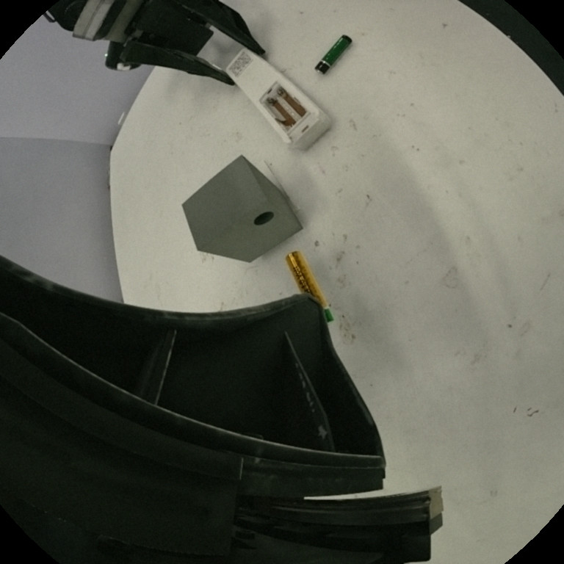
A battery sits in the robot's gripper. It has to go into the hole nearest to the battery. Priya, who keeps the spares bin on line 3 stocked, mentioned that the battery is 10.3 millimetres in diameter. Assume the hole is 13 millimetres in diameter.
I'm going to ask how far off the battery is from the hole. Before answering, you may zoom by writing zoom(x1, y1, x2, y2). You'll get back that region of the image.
zoom(240, 200, 380, 340)
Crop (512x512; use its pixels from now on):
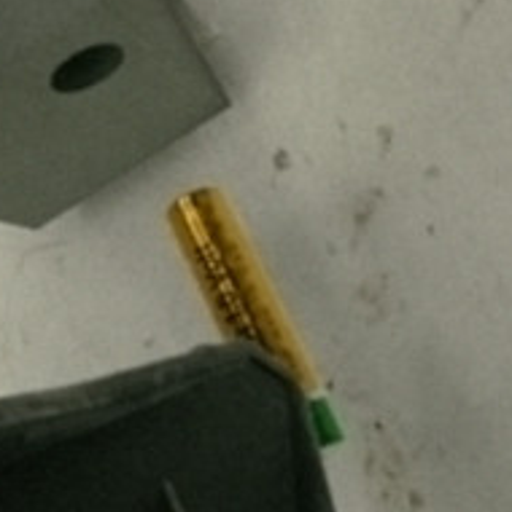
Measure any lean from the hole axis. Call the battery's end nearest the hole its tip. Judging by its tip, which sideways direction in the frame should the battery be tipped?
Left
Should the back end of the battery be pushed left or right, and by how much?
Right, 2°
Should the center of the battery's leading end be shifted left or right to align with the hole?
Left
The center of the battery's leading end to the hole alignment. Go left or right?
Left
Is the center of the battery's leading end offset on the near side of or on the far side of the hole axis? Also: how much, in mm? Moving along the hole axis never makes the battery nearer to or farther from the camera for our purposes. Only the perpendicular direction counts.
3.3 mm to the far side
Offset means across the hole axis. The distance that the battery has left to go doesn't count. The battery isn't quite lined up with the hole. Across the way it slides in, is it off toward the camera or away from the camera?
away
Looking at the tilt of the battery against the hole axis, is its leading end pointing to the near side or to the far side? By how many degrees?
10° to the far side
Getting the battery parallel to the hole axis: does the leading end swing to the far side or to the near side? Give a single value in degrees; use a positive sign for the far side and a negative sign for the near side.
-10
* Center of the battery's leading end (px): x=193, y=205
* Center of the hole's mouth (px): x=87, y=68
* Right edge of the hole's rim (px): x=123, y=50
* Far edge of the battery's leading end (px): x=199, y=218
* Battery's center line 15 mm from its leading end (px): x=233, y=287
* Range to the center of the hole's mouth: 14.6 cm
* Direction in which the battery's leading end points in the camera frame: [-0.37, -0.85, 0.38]
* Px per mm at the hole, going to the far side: 2.9
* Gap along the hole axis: 27.6 mm
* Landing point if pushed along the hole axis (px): x=118, y=63
